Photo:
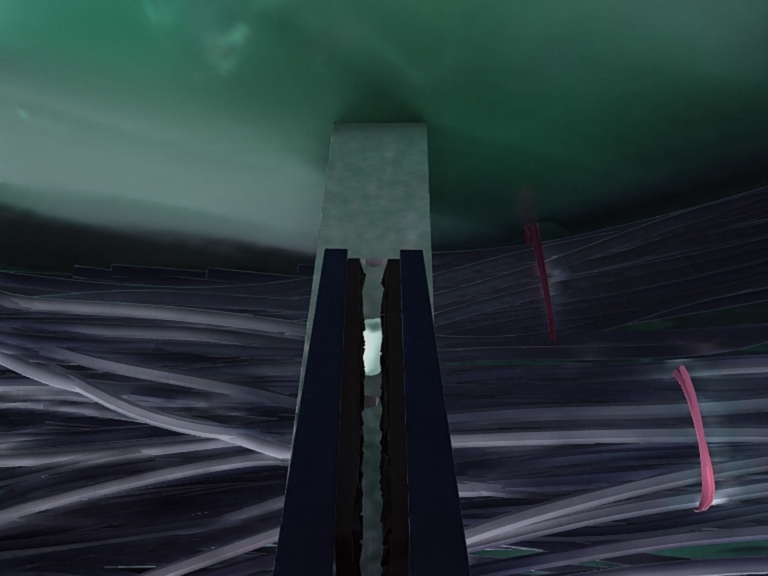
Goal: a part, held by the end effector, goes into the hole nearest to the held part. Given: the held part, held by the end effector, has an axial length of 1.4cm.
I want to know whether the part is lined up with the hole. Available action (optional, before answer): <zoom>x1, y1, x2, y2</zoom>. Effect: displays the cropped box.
<zoom>300, 280, 450, 430</zoom>
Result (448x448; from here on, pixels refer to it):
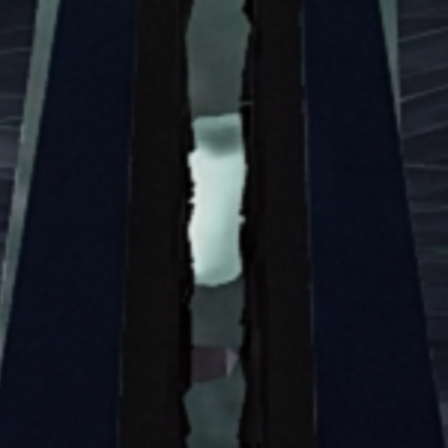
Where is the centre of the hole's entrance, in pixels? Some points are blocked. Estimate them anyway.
(198, 364)
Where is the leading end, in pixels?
(211, 285)
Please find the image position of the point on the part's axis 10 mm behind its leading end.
(216, 173)
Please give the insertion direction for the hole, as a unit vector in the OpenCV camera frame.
[0.03, 0.73, 0.68]
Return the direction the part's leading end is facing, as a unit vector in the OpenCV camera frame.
[-0.04, 0.73, 0.68]
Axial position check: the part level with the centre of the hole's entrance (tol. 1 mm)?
No
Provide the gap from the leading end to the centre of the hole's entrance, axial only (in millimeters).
7.8 mm
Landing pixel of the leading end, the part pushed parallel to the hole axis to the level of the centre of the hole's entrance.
(216, 365)
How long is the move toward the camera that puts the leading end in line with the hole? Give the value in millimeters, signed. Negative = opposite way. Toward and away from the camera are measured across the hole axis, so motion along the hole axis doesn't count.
-0.2
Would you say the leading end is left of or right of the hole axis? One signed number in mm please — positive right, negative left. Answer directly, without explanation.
1.1
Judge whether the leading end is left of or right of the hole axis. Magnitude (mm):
Right, 1.1 mm
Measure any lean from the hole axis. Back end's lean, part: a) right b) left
a
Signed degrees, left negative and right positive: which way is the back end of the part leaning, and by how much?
+4°
